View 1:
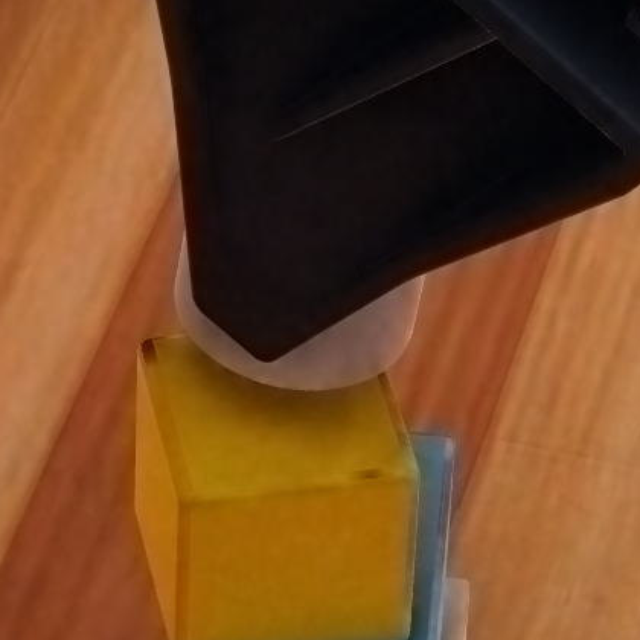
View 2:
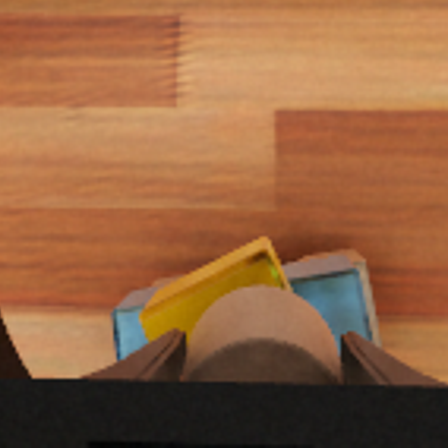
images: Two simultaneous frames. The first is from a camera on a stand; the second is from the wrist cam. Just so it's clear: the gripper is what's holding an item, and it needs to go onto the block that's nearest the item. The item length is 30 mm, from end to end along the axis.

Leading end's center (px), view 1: (293, 310)
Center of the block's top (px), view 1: (277, 402)
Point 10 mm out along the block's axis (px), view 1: (280, 339)
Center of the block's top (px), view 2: (233, 354)
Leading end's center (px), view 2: (262, 367)
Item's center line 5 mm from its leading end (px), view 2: (262, 377)
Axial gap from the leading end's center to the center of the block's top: 9.7 mm
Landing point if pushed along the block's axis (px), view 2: (262, 355)
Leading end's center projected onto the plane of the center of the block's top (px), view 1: (290, 371)
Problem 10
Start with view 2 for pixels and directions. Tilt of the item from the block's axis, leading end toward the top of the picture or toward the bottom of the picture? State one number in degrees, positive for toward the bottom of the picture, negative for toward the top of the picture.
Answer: -7
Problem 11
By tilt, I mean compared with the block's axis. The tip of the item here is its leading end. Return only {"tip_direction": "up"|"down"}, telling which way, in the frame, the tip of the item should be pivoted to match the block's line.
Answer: {"tip_direction": "down"}
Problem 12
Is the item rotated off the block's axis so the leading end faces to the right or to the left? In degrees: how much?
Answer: 0°
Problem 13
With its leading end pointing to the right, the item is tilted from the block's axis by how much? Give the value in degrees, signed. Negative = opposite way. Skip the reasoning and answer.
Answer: 0
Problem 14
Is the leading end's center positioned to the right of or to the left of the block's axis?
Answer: Right
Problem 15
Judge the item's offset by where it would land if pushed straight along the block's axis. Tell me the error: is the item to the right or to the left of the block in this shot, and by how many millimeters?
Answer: To the right, 5.9 millimeters
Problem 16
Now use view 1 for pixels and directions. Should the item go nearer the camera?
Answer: Yes
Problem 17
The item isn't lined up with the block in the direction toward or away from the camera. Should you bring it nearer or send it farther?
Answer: Nearer
